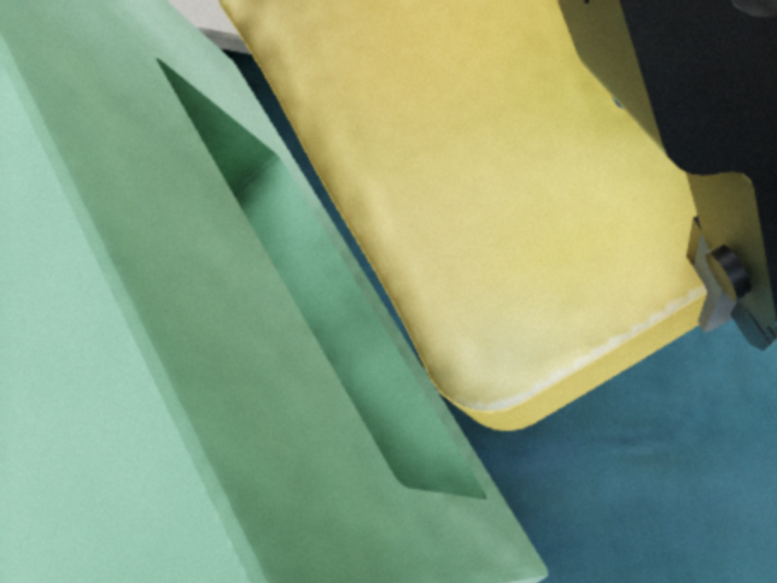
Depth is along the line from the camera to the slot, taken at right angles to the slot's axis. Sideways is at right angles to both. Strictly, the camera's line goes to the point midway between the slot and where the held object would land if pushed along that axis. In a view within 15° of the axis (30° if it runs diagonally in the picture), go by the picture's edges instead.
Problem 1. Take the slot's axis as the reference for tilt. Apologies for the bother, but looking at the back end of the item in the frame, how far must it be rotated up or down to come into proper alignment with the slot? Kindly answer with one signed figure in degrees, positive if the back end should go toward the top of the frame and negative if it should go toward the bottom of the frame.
+8°

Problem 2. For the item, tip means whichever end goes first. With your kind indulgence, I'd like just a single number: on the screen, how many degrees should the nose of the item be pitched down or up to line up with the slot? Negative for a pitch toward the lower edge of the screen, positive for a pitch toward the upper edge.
-8°

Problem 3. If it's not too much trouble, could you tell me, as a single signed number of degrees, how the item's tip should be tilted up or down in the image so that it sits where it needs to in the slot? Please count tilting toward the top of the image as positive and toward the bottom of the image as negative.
-8°

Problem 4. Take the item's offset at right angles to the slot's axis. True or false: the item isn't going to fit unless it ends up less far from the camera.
False

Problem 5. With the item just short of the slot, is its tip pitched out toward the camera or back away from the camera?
Out toward the camera

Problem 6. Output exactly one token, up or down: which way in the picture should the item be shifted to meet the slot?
down

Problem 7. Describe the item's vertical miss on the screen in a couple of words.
Too far up

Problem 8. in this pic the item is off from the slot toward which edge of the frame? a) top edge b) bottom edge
a
